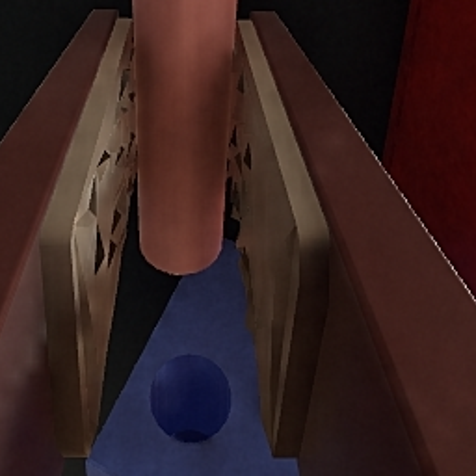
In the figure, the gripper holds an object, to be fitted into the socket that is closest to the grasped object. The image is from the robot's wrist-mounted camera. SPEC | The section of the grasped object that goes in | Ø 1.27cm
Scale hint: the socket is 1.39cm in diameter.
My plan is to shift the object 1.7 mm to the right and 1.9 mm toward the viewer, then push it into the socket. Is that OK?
Yes. It's already straight, so go ahead.
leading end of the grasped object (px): (180, 247)
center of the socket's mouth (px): (190, 395)
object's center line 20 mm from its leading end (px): (182, 136)
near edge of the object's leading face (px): (180, 282)
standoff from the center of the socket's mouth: 31.0 mm
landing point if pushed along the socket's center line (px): (180, 383)
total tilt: 0.7°
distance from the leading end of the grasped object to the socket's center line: 2.6 mm
